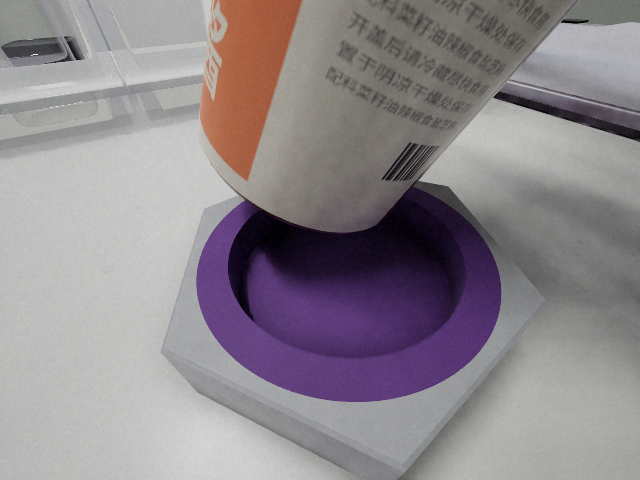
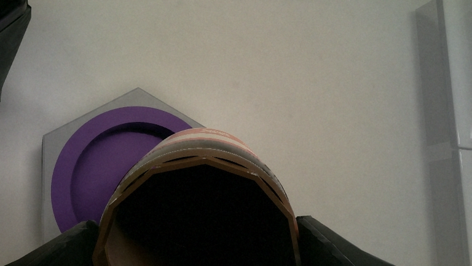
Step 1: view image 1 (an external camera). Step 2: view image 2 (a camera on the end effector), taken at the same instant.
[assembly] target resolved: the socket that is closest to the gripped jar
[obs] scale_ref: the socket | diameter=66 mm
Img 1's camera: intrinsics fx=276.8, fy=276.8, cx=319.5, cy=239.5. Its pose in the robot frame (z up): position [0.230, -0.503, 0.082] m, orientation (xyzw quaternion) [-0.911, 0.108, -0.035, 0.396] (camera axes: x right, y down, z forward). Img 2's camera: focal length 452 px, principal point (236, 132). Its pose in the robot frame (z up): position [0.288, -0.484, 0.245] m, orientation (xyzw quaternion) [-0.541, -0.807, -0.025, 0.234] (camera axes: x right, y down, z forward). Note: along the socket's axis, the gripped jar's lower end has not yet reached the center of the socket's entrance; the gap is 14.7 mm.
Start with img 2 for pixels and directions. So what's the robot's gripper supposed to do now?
Tilt the gripped jar's tail end 9 degrees toward the top of the picture and 25 degrees to the far side, pivoting on its leading end. Shift the gripped jar 11.6 mm toward the top of the picture and 23.2 mm to the near side. Then guide it straight in.
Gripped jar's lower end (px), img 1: (302, 162)
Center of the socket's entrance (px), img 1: (343, 245)
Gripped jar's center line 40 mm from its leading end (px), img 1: (370, 16)
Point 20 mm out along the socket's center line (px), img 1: (346, 186)
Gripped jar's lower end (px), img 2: (202, 191)
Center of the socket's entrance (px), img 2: (142, 188)
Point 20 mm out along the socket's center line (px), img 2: (152, 183)
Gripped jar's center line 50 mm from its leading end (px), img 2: (201, 218)
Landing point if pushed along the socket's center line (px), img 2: (192, 194)
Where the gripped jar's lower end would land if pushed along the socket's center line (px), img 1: (305, 200)
